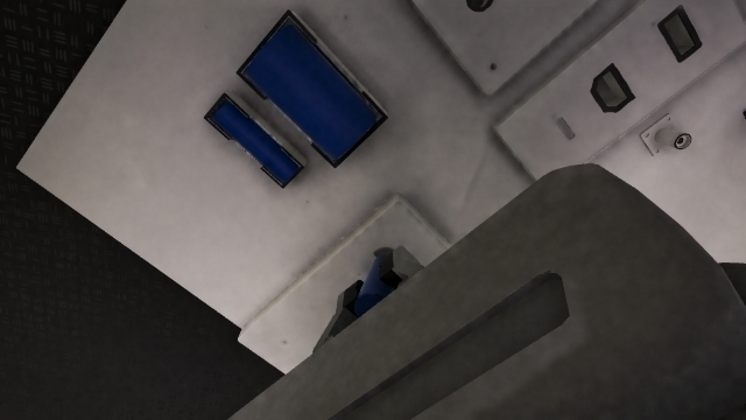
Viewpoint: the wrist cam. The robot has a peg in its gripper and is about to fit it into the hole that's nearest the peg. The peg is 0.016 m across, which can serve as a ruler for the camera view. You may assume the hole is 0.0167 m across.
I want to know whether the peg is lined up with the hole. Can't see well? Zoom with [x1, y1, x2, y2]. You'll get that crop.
[310, 240, 480, 410]
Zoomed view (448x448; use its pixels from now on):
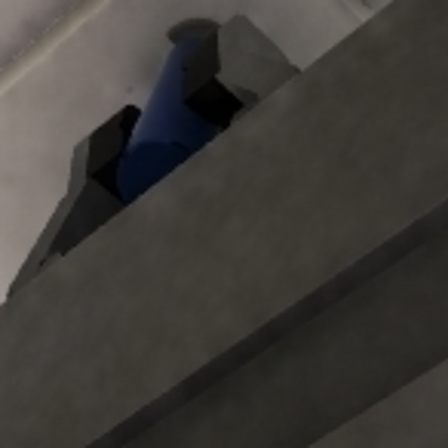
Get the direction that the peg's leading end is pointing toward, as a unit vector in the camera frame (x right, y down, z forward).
[0.17, -0.23, 0.96]
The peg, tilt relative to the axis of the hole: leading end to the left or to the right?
right
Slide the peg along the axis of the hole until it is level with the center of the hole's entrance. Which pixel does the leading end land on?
(198, 43)
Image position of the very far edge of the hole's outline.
(199, 81)
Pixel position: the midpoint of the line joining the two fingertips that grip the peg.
(182, 96)
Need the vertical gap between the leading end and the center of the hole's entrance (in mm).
11.5
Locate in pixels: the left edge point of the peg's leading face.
(164, 70)
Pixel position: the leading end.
(200, 71)
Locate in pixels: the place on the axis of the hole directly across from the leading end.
(199, 78)
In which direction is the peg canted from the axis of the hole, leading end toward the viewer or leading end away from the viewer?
away
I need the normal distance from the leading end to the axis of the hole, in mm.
1.8
